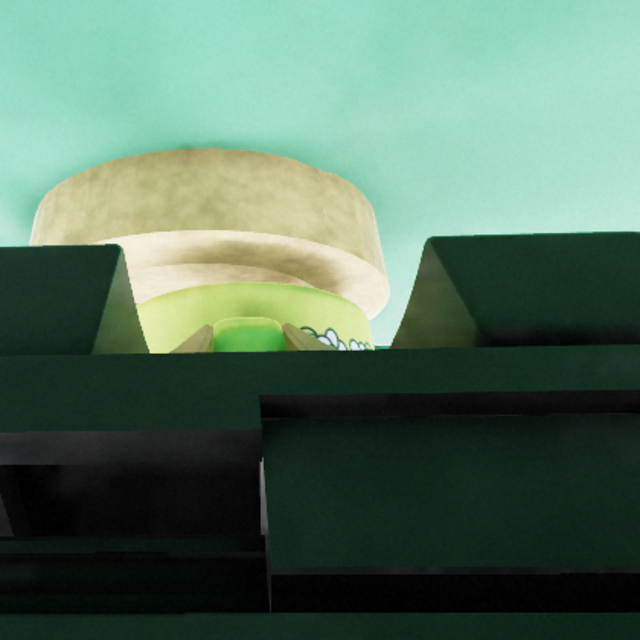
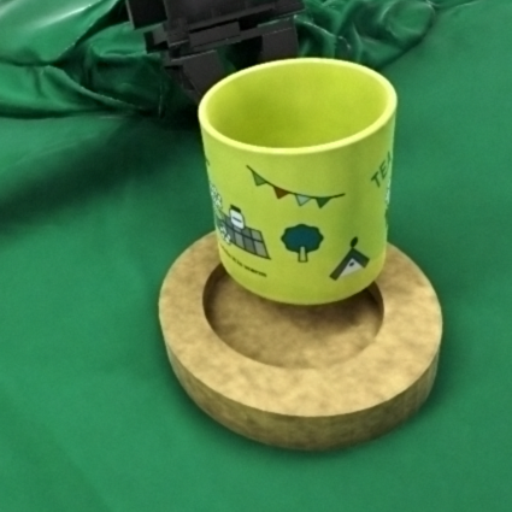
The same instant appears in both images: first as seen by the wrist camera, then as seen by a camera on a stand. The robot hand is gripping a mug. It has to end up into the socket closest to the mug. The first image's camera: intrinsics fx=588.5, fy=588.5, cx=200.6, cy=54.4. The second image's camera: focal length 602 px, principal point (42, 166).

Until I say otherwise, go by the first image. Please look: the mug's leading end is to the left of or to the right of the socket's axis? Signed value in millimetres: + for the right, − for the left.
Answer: 13.7
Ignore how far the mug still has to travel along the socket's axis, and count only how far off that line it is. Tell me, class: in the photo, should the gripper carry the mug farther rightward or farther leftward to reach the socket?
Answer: It should carry it farther leftward.
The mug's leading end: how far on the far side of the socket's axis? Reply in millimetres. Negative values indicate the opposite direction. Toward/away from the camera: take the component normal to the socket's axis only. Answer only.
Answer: -21.6
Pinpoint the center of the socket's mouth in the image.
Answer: (204, 308)
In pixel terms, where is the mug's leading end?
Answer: (243, 323)
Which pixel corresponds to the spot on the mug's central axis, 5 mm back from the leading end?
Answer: (243, 339)
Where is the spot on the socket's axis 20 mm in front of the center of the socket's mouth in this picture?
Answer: (205, 365)
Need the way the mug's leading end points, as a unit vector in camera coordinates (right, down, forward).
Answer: [0.00, -0.75, 0.66]
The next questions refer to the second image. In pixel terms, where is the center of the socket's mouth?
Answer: (288, 298)
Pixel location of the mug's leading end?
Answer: (298, 249)
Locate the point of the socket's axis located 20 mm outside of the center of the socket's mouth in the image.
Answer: (286, 271)
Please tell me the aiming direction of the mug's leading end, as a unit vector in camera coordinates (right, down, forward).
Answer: [0.26, 0.81, 0.53]
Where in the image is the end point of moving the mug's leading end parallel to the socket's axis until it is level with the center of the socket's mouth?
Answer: (298, 265)
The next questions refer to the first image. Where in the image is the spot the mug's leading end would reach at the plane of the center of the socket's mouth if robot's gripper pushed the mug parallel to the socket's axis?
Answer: (241, 287)
